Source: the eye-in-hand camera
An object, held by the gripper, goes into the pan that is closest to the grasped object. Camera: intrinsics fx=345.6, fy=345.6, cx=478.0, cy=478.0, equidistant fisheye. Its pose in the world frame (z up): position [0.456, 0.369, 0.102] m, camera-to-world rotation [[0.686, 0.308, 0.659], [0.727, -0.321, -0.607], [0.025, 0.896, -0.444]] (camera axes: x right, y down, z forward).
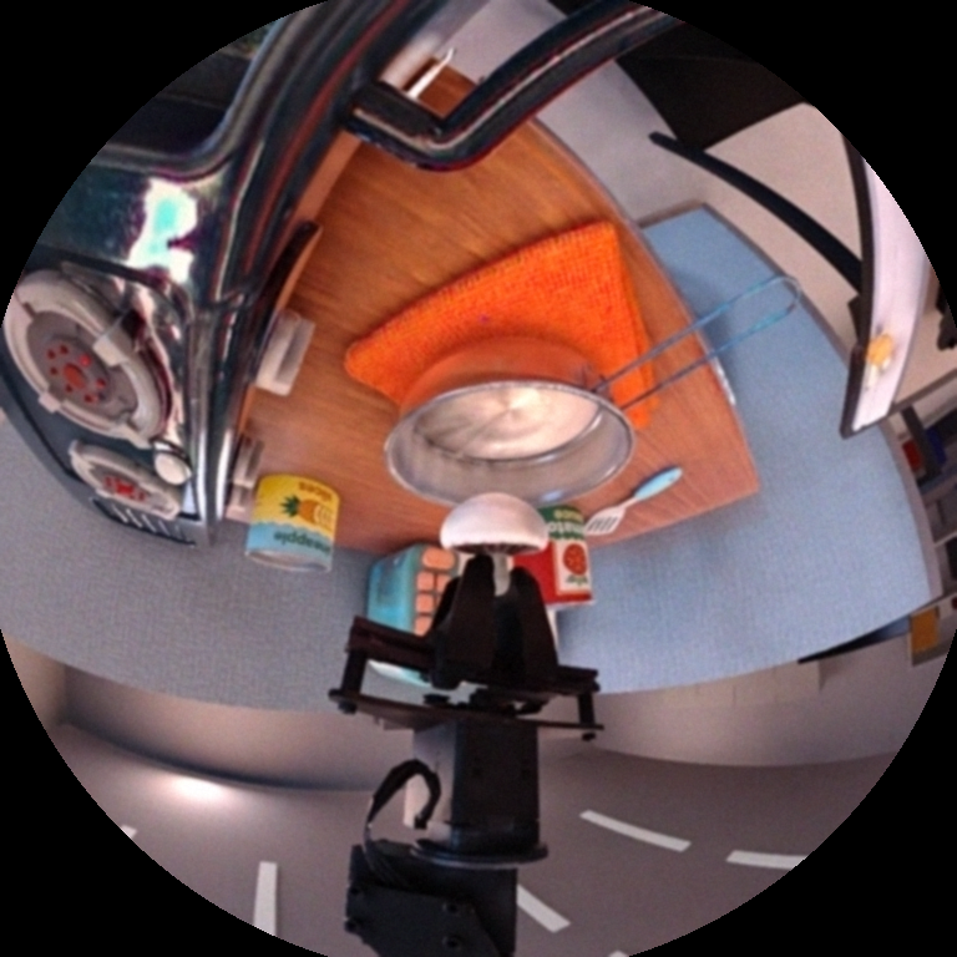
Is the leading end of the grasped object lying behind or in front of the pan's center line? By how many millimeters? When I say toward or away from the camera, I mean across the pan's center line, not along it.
behind, 16.2 mm
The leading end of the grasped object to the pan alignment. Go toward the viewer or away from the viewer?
toward
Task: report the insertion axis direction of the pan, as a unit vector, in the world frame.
[0.00, 0.00, -1.00]
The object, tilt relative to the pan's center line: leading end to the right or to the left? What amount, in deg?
right, 3°
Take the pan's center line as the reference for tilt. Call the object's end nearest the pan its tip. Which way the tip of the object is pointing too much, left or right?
It points too much to the right.
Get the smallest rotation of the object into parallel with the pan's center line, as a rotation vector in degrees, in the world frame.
[-6, -3, 0]
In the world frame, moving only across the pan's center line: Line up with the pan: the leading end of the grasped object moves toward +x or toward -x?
-x
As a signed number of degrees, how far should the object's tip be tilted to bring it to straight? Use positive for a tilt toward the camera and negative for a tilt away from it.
-7°
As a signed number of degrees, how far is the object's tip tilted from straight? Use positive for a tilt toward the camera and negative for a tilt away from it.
+7°
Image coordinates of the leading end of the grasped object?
x=494, y=494
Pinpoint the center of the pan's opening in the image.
x=508, y=466
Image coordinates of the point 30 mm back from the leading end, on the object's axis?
x=494, y=563
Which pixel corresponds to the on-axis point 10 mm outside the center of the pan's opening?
x=510, y=489
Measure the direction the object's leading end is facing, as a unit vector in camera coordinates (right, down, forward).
[0.02, -0.94, 0.33]
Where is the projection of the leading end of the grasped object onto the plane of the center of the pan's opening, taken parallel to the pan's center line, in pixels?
x=494, y=485
